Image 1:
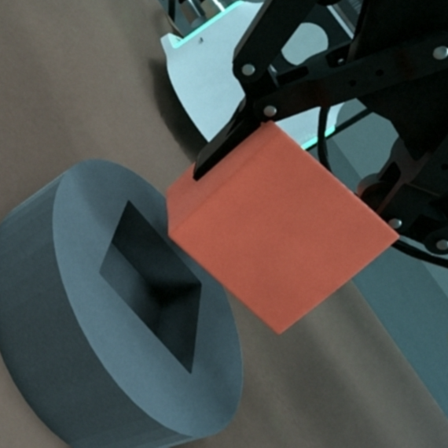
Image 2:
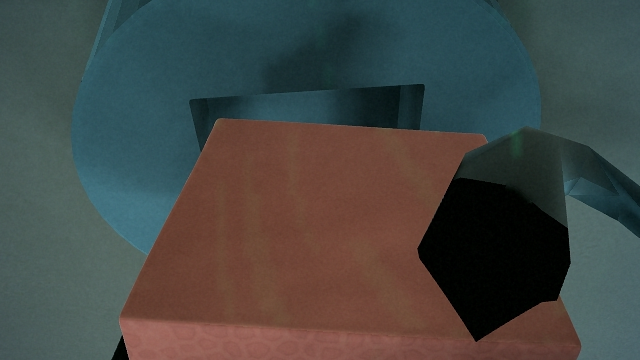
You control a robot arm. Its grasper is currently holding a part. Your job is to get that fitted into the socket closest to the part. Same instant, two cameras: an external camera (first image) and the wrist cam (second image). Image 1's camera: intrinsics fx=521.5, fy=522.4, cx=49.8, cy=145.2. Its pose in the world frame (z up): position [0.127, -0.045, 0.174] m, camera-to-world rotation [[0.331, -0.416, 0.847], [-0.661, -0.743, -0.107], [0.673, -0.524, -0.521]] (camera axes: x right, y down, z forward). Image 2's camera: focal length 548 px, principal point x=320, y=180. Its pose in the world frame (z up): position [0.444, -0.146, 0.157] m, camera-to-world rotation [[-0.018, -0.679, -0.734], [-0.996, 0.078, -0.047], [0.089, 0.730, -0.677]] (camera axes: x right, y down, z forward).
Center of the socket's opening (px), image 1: x=156, y=279
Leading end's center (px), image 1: x=215, y=254
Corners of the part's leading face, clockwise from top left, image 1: x=165, y=189, x=253, y=268, x=278, y=336, x=166, y=235
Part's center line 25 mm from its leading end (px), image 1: x=256, y=217
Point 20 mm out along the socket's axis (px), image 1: x=191, y=261
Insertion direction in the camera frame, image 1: [-0.67, 0.52, 0.52]
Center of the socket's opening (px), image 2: x=313, y=173
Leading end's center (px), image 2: x=345, y=231
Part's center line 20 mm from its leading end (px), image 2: x=343, y=287
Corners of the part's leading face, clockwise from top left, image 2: x=215, y=116, x=490, y=129, x=448, y=322, x=232, y=309
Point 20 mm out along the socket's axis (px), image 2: x=318, y=226
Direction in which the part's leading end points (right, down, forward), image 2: [0.06, -0.54, 0.84]
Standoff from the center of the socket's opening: 28.0 mm
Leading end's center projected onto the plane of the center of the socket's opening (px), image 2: x=333, y=153
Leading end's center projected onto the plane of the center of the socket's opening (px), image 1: x=167, y=278

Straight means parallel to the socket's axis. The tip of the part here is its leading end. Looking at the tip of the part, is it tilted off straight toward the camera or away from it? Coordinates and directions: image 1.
Toward

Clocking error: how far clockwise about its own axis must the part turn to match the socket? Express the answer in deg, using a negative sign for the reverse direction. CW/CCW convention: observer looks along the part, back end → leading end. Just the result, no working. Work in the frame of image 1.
-3

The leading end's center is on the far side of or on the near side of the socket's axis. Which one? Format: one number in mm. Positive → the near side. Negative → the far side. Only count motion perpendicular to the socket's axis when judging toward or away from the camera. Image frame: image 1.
-9.6

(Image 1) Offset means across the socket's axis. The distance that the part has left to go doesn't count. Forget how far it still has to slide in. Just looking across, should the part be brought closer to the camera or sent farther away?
closer

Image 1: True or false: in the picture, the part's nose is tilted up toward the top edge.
False

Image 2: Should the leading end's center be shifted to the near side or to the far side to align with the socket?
Far side

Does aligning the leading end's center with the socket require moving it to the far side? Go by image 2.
Yes

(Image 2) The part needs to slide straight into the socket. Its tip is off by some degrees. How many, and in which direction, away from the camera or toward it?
15 degrees, away from the camera.

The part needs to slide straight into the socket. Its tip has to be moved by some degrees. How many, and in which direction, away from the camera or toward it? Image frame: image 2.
15 degrees, toward the camera.
